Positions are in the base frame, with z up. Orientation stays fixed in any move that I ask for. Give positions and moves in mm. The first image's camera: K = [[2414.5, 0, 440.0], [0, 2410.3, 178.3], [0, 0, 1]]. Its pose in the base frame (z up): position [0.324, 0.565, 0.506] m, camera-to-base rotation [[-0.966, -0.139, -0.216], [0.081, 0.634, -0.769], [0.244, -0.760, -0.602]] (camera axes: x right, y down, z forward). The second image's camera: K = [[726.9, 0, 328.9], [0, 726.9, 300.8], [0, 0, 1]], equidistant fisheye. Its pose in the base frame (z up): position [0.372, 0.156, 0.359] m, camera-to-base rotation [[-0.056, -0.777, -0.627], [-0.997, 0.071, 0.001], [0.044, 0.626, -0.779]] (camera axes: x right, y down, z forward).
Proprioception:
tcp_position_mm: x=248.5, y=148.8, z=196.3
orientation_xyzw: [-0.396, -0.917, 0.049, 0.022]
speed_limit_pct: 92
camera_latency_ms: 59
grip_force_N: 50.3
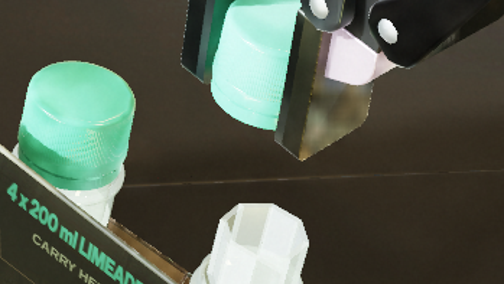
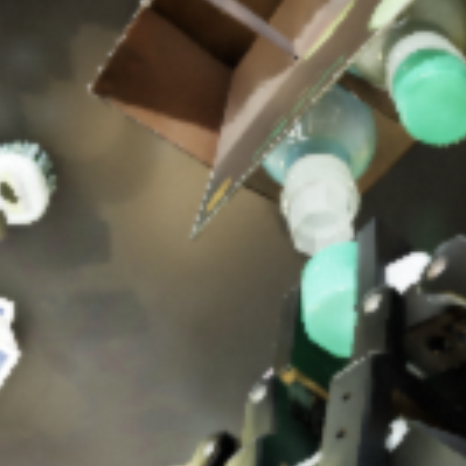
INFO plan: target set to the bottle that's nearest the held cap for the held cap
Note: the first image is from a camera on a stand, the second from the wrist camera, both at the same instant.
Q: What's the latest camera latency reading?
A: 59 ms

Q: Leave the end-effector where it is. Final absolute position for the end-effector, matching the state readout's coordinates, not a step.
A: x=248.5, y=148.8, z=196.3
